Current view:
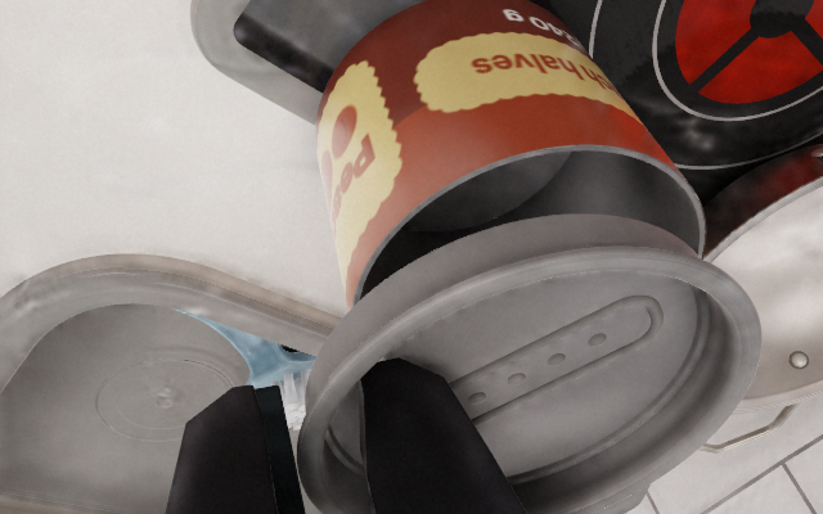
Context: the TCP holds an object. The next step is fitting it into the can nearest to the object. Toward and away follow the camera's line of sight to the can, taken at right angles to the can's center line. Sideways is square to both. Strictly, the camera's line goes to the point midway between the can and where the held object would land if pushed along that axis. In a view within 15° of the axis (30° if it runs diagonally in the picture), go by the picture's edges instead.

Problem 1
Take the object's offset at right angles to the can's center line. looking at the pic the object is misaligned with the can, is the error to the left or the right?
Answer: to the left

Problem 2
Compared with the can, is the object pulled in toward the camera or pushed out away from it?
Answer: Pulled in
